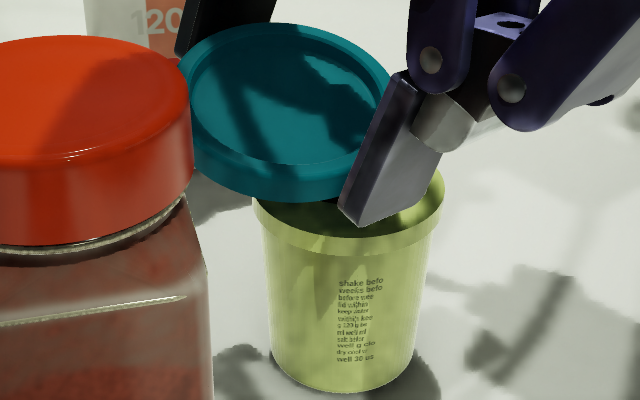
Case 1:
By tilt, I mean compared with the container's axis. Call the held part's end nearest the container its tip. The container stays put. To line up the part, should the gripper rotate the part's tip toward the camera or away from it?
Rotate the tip 14.0° toward the camera.
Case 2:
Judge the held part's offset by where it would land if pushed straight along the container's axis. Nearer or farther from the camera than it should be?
nearer
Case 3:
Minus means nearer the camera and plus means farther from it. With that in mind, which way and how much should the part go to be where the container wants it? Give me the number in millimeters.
+5 mm
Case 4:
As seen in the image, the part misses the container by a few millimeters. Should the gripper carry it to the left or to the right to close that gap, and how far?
To the right, 15 mm
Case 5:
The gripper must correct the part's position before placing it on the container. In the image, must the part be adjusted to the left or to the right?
To the right
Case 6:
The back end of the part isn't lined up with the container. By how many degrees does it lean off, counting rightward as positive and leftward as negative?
+6.3°
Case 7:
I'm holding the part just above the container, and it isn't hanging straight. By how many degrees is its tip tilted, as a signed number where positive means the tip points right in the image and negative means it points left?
-6.3°
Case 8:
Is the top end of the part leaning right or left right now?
Right
